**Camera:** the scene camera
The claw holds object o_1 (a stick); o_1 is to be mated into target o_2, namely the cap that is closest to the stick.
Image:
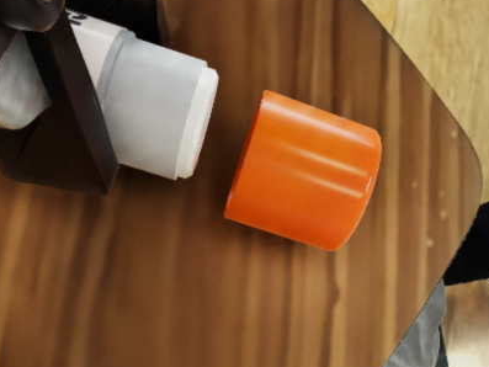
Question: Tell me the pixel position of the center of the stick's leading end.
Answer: [205, 127]
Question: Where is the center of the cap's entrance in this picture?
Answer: [243, 155]
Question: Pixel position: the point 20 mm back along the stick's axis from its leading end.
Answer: [111, 97]
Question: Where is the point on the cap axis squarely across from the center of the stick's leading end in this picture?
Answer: [201, 140]
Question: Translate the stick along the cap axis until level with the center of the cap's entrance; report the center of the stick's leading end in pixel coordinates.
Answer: [247, 142]
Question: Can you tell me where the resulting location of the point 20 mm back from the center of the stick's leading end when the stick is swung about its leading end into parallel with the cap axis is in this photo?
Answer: [111, 95]
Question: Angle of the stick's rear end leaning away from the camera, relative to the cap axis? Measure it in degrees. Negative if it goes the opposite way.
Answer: 0
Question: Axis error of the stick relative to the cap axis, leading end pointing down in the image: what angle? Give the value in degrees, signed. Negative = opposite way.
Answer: -1
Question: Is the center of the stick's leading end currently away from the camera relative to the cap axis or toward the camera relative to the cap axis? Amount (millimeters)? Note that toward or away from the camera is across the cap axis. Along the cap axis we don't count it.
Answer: Can't tell exactly from this view: somewhere between 21 mm toward and 7 mm away. I'd look again from closer, or from another side.
